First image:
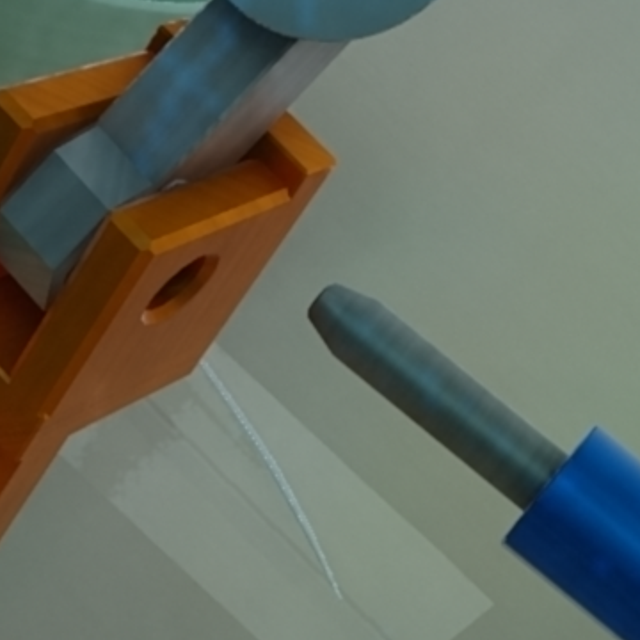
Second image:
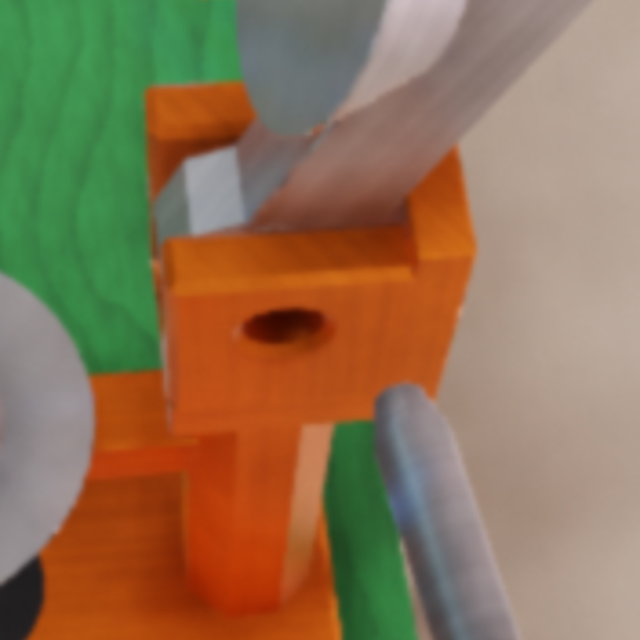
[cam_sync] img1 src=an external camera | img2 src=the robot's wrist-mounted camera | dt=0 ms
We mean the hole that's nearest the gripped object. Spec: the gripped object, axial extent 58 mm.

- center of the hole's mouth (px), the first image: (180, 287)
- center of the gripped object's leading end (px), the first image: (319, 297)
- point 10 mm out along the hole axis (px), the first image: (263, 374)
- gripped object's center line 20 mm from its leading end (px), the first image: (505, 450)
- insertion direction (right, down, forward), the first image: [-0.70, -0.70, 0.14]
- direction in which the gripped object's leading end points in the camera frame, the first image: [-0.78, -0.63, 0.06]
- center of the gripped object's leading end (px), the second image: (397, 393)
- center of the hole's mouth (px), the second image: (284, 332)
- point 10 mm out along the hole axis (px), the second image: (301, 450)
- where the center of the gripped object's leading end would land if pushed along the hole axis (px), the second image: (381, 302)
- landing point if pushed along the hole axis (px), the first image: (256, 232)
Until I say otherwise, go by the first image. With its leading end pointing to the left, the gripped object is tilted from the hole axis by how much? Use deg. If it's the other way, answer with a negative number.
+7
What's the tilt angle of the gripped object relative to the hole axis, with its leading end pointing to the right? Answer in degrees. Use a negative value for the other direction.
-7
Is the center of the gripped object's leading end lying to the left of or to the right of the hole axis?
right
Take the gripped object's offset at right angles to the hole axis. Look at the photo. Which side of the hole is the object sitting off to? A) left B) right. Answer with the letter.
B
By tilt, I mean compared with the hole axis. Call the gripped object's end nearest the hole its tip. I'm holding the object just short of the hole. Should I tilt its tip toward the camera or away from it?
Away from the camera.
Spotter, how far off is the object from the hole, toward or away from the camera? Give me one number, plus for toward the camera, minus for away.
-3.4 mm
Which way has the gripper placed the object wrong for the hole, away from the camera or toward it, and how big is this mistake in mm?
Away from the camera, 3.4 mm.
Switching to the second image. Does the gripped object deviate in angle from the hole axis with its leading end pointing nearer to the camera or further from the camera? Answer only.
further
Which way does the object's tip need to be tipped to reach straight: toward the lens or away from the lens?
Toward the lens, by 2°.
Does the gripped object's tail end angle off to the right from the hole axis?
yes
